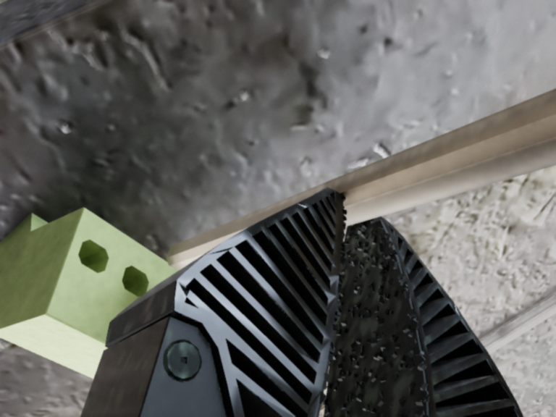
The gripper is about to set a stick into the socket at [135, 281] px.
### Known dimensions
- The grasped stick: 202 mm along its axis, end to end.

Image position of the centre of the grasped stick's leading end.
(181, 258)
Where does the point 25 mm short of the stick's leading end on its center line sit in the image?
(209, 248)
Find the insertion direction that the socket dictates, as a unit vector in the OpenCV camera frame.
[-0.80, 0.29, 0.53]
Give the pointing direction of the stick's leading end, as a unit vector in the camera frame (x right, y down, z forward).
[-0.50, 0.20, 0.85]
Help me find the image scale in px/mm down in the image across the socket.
2.8
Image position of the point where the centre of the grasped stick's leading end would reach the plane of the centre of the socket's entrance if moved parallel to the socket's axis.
(145, 270)
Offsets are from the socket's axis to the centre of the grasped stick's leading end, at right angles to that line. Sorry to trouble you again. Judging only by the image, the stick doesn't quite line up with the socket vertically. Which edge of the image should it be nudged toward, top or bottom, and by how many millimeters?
Bottom, 3 mm
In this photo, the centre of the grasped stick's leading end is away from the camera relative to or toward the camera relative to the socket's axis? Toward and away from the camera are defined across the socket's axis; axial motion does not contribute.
away
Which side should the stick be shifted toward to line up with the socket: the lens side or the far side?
the lens side
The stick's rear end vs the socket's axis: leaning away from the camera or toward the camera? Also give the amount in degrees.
26° toward
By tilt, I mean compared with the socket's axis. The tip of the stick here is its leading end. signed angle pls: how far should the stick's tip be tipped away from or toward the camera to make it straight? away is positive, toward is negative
-26°
